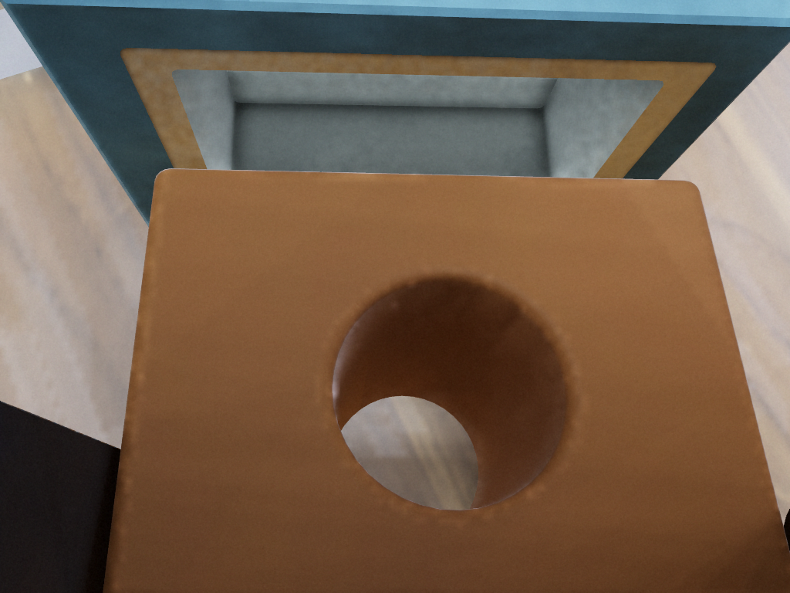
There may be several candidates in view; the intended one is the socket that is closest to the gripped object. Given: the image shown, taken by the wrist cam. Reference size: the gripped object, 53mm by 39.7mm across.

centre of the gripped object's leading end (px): (413, 263)
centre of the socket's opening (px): (407, 167)
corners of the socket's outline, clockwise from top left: (169, 69), (667, 80), (555, 227), (228, 226)
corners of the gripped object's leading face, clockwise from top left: (153, 163), (700, 176), (572, 324), (215, 323)
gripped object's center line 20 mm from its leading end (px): (422, 425)
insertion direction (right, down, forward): [-0.03, -0.95, 0.30]
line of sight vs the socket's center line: 62.2°
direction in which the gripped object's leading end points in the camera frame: [-0.03, -0.91, 0.41]
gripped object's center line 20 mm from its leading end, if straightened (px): (420, 429)
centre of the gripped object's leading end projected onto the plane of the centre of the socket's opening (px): (408, 123)
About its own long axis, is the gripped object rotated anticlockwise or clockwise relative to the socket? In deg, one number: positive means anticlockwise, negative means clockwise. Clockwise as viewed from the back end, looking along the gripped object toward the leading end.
-0.9
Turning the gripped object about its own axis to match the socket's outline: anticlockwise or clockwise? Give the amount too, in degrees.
0.9° anticlockwise
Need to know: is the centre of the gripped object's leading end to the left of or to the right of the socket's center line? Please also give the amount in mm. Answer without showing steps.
0.4 mm right
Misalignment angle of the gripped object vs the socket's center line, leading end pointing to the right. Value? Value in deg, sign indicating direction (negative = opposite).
-0.6
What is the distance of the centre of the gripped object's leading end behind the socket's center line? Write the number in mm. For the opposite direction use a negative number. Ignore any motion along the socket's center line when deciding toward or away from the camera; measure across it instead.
-11.9
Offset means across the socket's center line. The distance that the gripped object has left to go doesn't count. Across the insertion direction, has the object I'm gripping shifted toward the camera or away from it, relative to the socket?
It has shifted toward the camera.
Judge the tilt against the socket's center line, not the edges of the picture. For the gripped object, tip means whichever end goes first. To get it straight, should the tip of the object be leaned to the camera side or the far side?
Lean it 6.6° to the camera side.
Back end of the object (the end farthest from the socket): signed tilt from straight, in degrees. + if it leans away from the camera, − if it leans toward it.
-6.6°
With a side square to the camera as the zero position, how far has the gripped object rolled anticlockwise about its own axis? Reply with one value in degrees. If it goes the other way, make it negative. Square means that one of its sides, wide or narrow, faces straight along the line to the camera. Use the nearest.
-7.9
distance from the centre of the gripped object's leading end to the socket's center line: 11.9 mm
